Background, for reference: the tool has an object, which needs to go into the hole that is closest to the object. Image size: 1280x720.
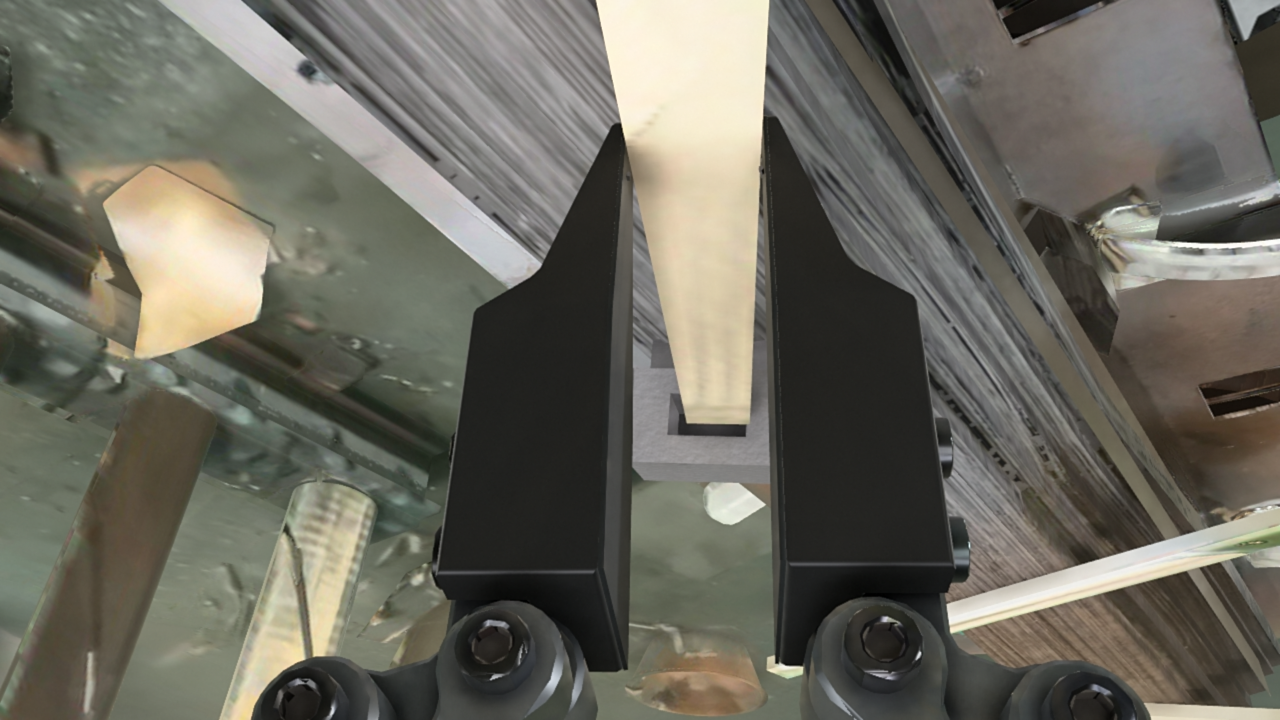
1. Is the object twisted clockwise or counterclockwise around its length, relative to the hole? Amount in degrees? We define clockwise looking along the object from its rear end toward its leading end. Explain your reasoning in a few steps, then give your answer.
Across its leading end, its midline runs from (687, 410) to (750, 411)
Matched to the hole, that would run from (687, 410) to (750, 412)
So it's rolled about 1° counterclockwise
Answer: 1° counterclockwise

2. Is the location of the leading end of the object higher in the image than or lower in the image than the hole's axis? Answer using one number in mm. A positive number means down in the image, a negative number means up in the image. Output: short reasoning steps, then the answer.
Leading end at (718, 411), hole at (707, 415)
Gap along the axis ≈ 2.9 mm
Pushed straight in, it lands at (719, 413)
Its miss has a component of 1.4 px up in the image
Scale that way ≈ 4.21 px/mm
Offset = 1.4 / 4.21 = 0.3 mm
Answer: -0.3

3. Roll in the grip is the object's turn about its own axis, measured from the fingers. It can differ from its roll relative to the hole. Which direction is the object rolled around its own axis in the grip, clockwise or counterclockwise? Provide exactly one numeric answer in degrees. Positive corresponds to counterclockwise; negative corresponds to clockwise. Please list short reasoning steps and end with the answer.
Across its leading end, its midline runs from (687, 410) to (750, 411)
Square in the fingers, that would run from (687, 411) to (750, 410)
So it's rolled about 1° clockwise
Answer: -1

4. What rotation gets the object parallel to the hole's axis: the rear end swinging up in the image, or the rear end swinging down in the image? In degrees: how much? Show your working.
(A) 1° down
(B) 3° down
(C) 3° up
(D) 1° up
Leading end at (718, 411)
50 mm back along its center line: (715, 351)
If it were straight, that would be at (708, 362)
The difference has a component of 11.6 px up in the image
At about 5.22 px/mm, that's 11.6 / 5.22 = 2.2 mm
Its rear end leans asin(2.2 / 50) = 3° that way, so its leading end points down in the image
Answer: B

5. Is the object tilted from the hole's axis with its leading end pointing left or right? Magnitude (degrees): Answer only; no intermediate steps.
1° left
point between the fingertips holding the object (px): (699, 131)
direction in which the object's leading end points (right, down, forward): [0.08, 0.27, 0.96]
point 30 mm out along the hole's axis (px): (700, 389)
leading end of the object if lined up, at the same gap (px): (707, 412)
